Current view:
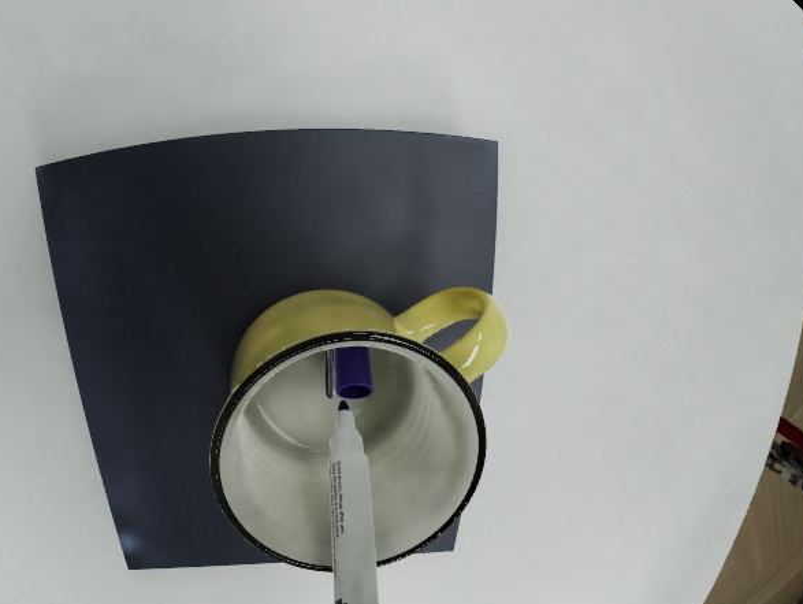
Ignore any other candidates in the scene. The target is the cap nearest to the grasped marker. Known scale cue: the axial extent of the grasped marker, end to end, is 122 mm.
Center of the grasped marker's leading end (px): (342,400)
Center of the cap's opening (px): (354,392)
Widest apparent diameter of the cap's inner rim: 32 px
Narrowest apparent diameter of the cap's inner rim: 13 px
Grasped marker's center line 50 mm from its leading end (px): (351,512)
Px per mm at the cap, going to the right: 2.4
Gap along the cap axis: 4.9 mm
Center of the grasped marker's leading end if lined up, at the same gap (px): (355,402)
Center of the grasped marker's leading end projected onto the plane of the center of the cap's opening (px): (342,389)
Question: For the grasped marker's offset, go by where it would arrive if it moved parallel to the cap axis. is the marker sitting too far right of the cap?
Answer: no
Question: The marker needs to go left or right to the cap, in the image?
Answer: Right
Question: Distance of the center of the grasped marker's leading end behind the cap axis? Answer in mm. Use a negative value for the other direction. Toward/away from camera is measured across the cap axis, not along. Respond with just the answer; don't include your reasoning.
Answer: -3.0
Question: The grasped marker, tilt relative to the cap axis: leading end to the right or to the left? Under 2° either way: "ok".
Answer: ok
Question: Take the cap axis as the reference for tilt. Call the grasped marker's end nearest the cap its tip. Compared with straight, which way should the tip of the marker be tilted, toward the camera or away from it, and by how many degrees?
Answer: Toward the camera, 14.8°
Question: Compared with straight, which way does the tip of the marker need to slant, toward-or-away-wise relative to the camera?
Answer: Toward the camera
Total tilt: 14.9°
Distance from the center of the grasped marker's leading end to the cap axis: 5.9 mm
